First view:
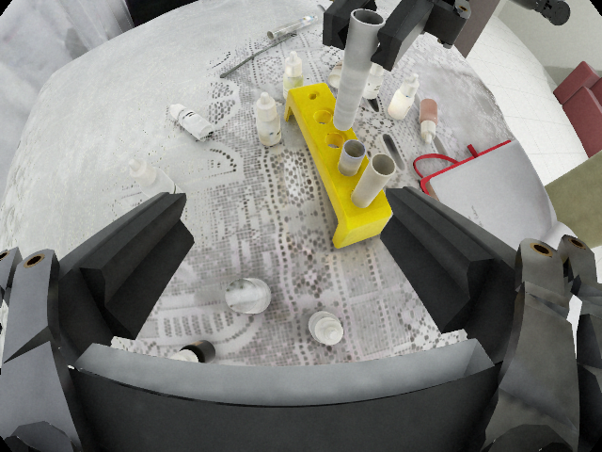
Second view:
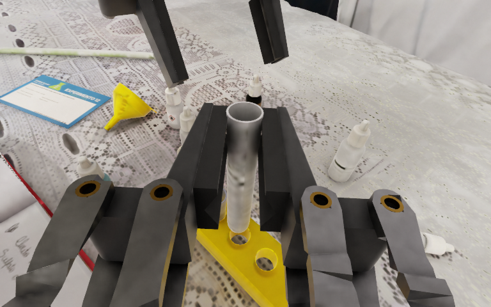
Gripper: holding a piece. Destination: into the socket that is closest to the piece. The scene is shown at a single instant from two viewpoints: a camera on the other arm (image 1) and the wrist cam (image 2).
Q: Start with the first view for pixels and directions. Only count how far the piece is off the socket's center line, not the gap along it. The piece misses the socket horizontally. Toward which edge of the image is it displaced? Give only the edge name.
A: right

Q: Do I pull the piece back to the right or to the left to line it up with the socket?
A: left

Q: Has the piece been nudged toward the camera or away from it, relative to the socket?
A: Away from it

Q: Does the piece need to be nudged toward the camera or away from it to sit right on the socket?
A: Toward it

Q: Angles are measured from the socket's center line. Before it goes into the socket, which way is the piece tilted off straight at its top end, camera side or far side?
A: Camera side

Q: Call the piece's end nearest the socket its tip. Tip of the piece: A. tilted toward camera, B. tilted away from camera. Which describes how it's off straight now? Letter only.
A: B

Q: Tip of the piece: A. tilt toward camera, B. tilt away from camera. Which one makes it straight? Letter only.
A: A
